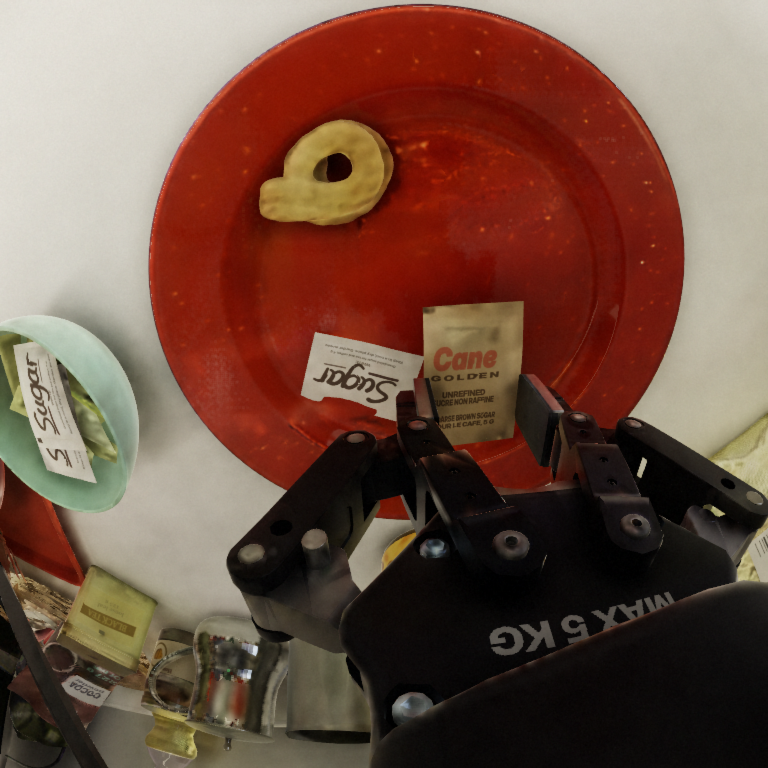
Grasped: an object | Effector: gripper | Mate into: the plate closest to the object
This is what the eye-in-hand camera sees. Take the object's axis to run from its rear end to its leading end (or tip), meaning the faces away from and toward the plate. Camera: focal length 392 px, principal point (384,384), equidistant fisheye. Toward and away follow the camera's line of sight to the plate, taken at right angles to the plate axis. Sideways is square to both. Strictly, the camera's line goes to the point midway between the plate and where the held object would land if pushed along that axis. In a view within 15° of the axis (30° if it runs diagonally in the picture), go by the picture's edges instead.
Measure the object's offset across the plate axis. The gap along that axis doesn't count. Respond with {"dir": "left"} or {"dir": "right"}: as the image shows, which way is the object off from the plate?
{"dir": "right"}
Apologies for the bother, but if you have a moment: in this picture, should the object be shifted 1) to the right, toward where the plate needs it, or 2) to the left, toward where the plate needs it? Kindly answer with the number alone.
2
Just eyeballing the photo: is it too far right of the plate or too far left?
It's too far right.
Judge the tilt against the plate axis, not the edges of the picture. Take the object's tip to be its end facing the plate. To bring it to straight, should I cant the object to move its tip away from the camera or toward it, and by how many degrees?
Tip toward the camera, 8.0°
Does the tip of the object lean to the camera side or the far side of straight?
It leans to the far side, by 8.0°.
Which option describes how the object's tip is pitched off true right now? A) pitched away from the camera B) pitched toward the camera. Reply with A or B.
A
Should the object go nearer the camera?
Yes
